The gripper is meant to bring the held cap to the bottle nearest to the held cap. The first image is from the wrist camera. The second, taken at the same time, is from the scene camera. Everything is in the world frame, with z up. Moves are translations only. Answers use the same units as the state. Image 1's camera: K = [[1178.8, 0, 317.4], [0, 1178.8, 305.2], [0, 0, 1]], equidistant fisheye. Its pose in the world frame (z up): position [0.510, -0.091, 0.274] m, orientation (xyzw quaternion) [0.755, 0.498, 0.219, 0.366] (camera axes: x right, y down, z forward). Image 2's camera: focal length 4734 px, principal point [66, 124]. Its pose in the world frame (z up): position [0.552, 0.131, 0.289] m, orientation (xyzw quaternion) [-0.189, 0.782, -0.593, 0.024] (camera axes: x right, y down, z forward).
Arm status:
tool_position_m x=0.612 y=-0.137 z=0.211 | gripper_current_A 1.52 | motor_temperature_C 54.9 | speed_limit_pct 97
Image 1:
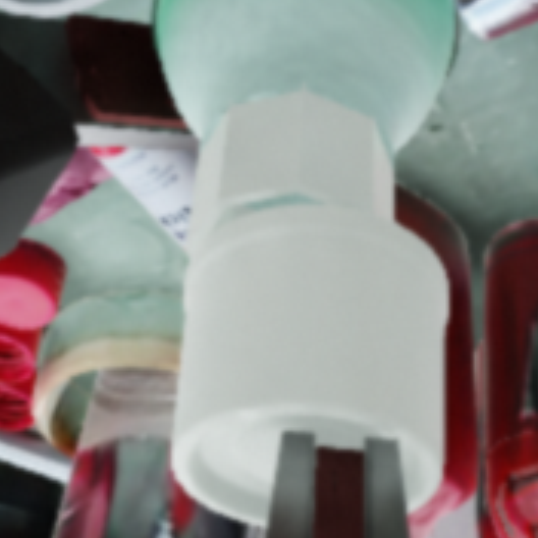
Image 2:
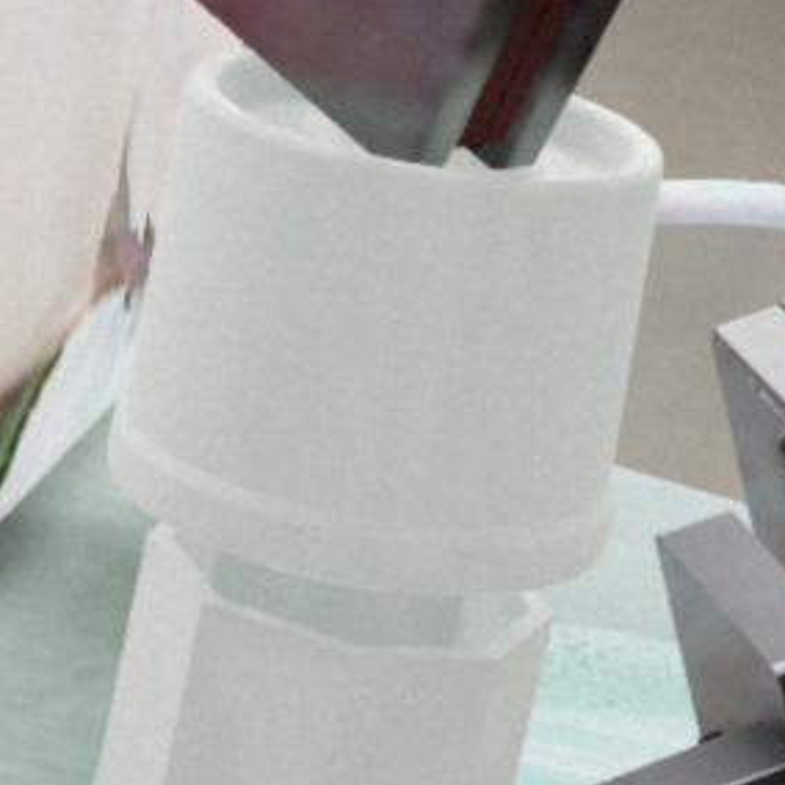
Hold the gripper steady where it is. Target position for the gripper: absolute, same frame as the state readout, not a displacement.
x=0.612 y=-0.137 z=0.211
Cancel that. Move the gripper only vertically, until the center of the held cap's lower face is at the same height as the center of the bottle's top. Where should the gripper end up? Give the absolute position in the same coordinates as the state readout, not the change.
x=0.612 y=-0.137 z=0.206
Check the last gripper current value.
1.52 A
